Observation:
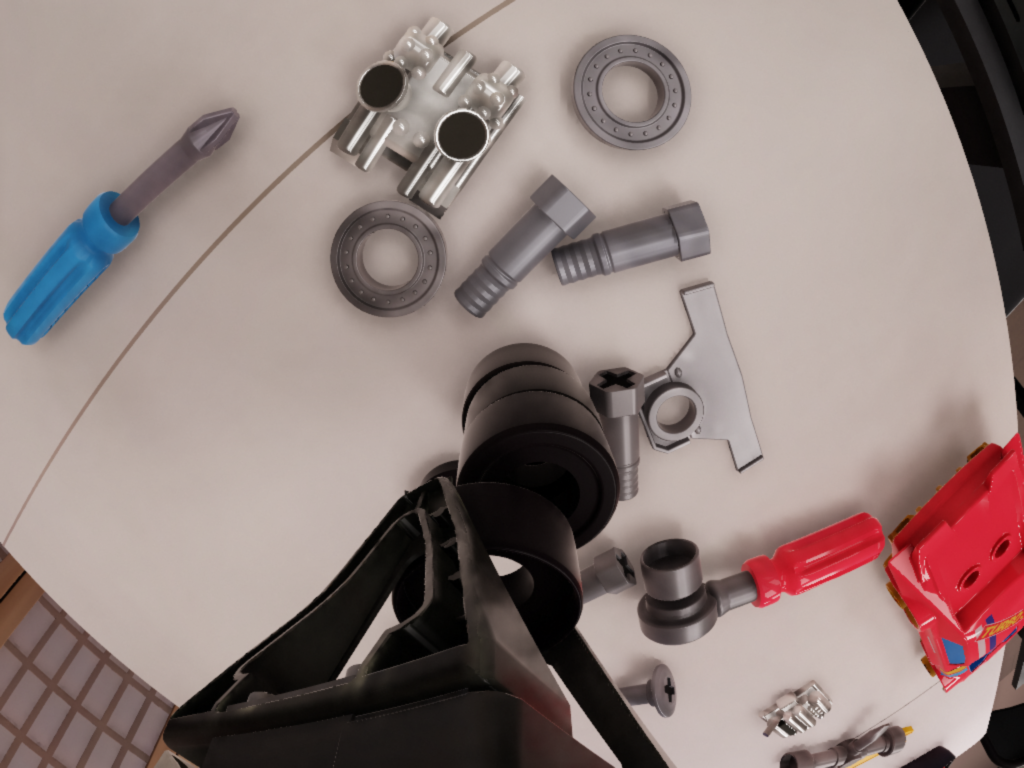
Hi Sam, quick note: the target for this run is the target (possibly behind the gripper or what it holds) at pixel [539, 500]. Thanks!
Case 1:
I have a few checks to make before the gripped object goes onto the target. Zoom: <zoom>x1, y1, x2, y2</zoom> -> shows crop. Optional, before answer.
<zoom>310, 288, 790, 768</zoom>
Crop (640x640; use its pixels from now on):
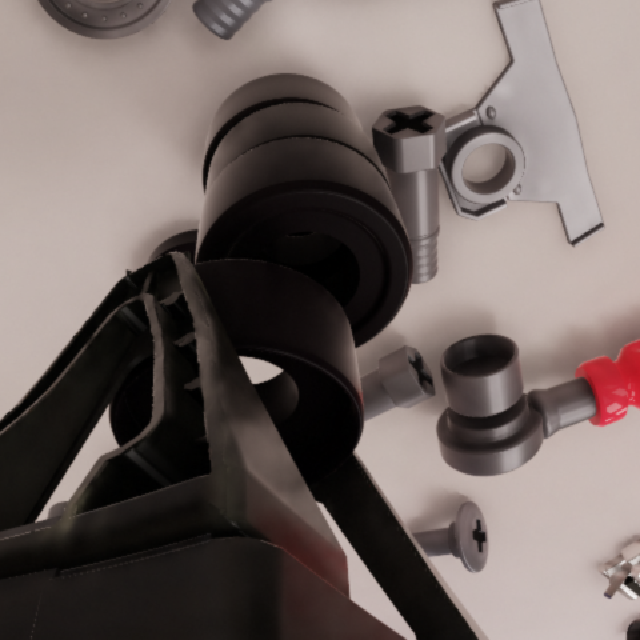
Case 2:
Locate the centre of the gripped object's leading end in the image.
[238, 342]
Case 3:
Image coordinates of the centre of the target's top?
[305, 283]
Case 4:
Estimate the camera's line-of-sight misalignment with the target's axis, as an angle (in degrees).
35
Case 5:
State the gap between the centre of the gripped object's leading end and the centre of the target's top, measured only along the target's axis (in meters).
0.0074
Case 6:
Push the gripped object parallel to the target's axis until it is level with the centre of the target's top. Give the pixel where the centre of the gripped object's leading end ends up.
[238, 319]
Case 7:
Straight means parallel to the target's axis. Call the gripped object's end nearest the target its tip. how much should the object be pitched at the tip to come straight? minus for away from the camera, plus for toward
-5°
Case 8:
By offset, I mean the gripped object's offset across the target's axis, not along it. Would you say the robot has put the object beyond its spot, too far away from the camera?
Yes
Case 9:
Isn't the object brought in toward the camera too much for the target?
No
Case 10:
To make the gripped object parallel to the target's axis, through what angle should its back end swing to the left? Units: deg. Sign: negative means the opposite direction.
-1
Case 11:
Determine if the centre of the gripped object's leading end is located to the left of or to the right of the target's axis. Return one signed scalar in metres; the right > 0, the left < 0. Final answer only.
-0.0140
